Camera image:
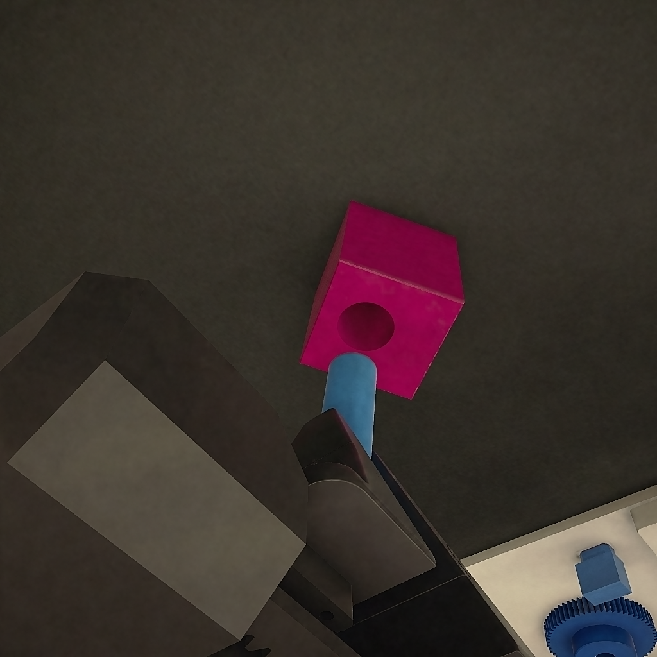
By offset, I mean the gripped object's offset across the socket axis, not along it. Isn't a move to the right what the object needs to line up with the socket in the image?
Yes
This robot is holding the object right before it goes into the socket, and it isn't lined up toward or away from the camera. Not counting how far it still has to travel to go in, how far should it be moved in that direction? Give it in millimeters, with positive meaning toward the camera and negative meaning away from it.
+2.6 mm
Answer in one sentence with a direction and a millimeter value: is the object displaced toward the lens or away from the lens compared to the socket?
It is displaced 2.6 mm away from the lens.
